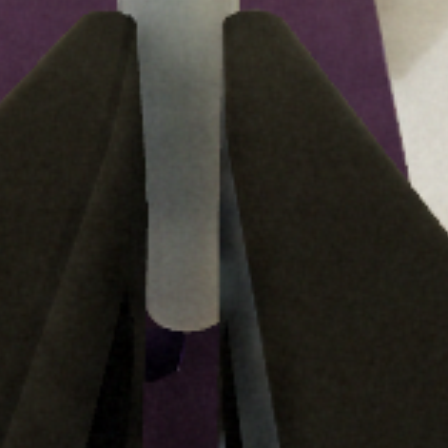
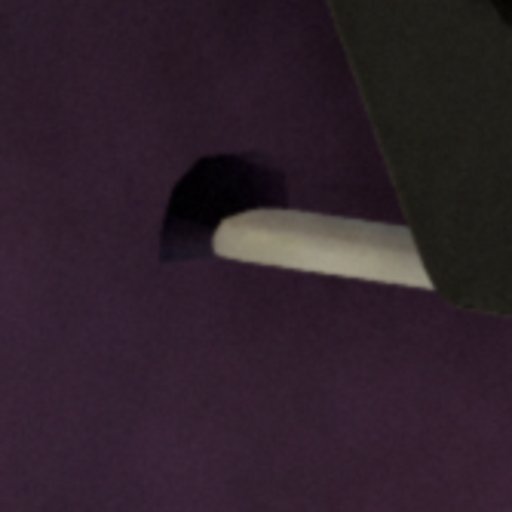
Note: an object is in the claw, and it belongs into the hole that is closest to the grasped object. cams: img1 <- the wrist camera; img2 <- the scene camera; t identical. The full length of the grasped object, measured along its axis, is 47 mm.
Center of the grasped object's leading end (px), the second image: (224, 226)
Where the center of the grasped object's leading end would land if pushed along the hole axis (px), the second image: (168, 209)
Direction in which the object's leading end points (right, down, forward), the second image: [-0.83, -0.12, 0.54]
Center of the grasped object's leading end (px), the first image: (186, 328)
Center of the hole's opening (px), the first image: (125, 351)

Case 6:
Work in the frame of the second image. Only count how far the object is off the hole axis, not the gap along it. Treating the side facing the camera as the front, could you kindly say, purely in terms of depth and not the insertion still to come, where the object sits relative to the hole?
In front of it

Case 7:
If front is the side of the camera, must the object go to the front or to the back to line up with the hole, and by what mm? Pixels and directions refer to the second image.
To the back, 4.3 mm.
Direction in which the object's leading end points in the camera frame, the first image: [0.04, 0.62, 0.78]

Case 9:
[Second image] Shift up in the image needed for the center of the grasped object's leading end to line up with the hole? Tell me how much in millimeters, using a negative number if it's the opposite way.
1.1

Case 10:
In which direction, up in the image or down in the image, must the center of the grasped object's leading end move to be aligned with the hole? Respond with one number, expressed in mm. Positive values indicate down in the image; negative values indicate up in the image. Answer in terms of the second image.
-1.1

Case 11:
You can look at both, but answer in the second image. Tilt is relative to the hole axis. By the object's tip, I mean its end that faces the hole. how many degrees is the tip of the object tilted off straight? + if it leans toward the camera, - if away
+6°

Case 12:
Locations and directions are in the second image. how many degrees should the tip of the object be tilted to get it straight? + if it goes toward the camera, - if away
-6°

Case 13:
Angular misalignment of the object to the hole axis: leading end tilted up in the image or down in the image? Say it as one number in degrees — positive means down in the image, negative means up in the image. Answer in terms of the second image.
7

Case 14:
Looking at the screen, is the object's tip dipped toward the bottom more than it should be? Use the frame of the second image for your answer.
Yes
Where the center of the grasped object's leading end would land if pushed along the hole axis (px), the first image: (181, 357)
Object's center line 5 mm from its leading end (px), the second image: (307, 238)
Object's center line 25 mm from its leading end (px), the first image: (179, 87)
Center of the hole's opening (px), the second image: (226, 204)
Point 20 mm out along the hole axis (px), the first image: (146, 167)
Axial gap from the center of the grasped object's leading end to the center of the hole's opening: 3.8 mm

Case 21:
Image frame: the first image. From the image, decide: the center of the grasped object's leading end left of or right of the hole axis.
Right

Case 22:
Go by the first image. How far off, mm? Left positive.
-4.5 mm
